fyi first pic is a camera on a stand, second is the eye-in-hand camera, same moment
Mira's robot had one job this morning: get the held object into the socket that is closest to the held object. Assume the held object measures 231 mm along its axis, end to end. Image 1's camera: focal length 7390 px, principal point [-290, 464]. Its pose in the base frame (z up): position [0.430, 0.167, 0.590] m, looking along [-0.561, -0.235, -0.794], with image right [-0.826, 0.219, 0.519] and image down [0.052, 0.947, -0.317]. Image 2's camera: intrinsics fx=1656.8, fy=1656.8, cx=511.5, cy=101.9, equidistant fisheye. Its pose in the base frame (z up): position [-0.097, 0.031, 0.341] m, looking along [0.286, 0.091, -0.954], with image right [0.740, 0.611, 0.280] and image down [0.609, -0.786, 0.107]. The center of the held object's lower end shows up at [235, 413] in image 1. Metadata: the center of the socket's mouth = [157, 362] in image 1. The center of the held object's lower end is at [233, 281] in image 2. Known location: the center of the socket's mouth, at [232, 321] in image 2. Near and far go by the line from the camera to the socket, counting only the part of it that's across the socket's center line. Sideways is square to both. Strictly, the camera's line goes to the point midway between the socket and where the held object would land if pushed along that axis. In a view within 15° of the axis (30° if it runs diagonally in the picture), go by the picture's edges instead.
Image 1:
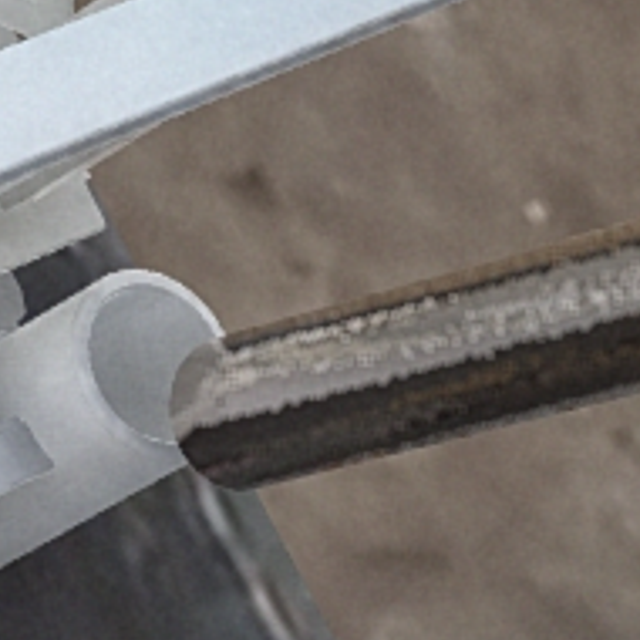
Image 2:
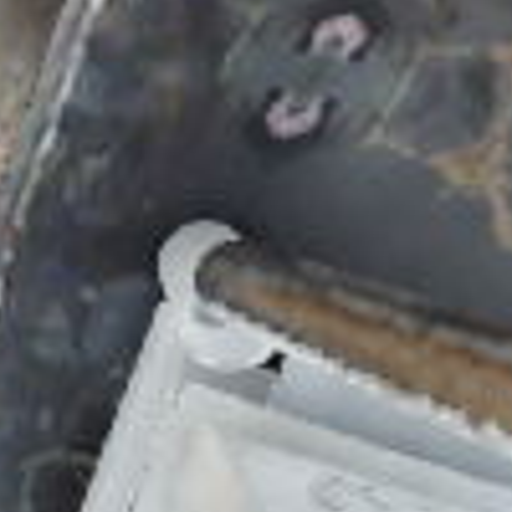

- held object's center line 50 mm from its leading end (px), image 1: [525, 336]
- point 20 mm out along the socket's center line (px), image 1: [274, 295]
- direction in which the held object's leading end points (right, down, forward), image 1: [-0.48, 0.14, 0.86]
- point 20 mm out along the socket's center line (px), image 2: [245, 347]
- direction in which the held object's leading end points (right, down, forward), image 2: [-0.44, -0.01, 0.90]
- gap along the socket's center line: 3 mm
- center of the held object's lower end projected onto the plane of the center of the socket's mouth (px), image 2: [231, 277]
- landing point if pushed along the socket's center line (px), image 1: [216, 424]

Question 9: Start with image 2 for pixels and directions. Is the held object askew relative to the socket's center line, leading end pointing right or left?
left

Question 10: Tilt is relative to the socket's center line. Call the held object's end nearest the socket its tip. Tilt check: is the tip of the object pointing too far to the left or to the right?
left

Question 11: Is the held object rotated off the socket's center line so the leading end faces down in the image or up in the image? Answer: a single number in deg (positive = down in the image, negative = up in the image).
5

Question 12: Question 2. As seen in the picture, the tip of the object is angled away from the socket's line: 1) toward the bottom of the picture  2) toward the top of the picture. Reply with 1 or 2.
1

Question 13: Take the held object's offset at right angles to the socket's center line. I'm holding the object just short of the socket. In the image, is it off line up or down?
up

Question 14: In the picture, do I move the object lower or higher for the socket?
Move it lower in the picture.

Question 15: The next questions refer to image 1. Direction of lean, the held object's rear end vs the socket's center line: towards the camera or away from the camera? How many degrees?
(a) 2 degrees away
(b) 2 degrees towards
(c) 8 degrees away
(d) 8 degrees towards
d

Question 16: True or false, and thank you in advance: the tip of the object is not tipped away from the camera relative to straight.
False
